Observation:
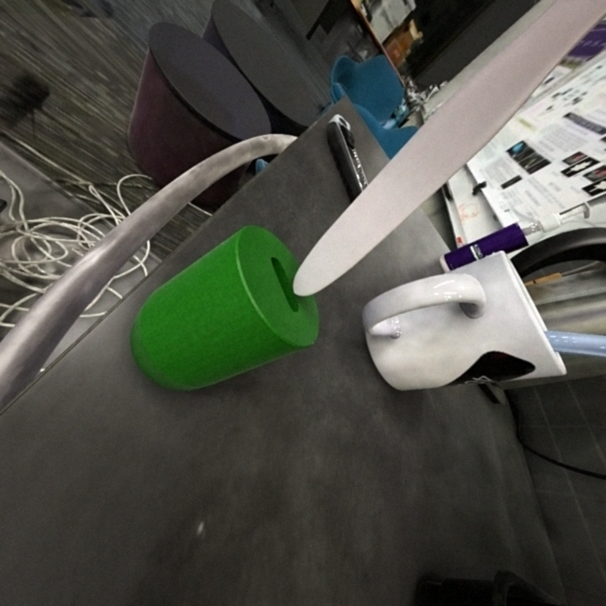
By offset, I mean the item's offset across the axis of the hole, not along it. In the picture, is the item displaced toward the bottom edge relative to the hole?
Yes
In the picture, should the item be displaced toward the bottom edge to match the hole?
No
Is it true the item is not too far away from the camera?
No
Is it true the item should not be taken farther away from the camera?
Yes
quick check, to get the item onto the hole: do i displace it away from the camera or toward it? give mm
toward the camera, 1.9 mm
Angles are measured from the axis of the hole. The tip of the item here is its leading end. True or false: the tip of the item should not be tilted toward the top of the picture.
False
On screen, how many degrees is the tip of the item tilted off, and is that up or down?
17°, down
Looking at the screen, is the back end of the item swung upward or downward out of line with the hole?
upward
